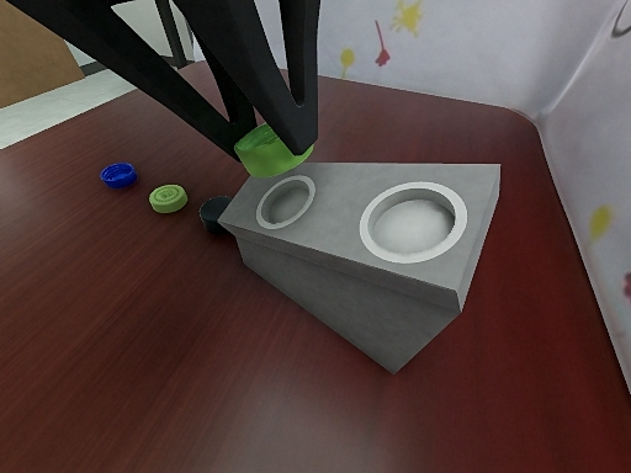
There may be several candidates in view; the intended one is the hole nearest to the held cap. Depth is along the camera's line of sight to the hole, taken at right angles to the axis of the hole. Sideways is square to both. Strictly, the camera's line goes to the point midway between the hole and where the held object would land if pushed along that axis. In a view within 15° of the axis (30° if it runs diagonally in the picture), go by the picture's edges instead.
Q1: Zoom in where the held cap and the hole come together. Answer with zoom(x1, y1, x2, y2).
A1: zoom(210, 50, 440, 280)
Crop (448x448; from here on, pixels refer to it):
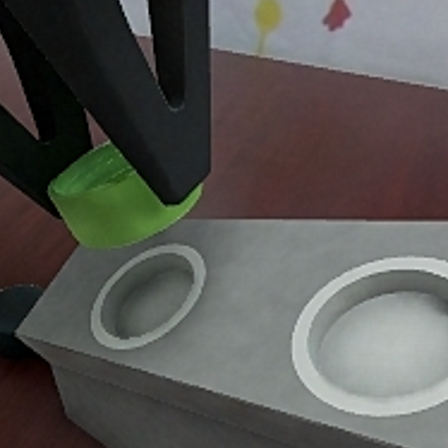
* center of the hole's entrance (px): (145, 293)
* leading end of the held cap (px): (140, 213)
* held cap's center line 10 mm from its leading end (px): (119, 170)
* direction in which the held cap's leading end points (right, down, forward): [0.36, 0.70, 0.61]
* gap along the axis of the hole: 29 mm
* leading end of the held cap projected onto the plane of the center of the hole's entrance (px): (203, 298)
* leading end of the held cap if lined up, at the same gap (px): (79, 217)
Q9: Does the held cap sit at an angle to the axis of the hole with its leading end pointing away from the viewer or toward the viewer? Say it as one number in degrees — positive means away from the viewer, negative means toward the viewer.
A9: -6.5
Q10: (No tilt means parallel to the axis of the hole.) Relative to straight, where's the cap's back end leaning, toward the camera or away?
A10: It's leaning away from the camera.
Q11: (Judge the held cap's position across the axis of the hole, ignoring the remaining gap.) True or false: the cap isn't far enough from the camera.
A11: True
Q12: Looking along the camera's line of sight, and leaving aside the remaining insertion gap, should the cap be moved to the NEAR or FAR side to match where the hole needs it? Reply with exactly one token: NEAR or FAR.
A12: FAR
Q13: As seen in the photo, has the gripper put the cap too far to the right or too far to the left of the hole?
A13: It has put it too far to the right.
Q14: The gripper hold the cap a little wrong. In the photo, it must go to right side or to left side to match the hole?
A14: Left side
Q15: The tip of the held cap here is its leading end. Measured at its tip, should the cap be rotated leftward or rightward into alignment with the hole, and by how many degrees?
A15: Rightward, 10.9°
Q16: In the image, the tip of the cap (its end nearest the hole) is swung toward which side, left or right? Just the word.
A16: left
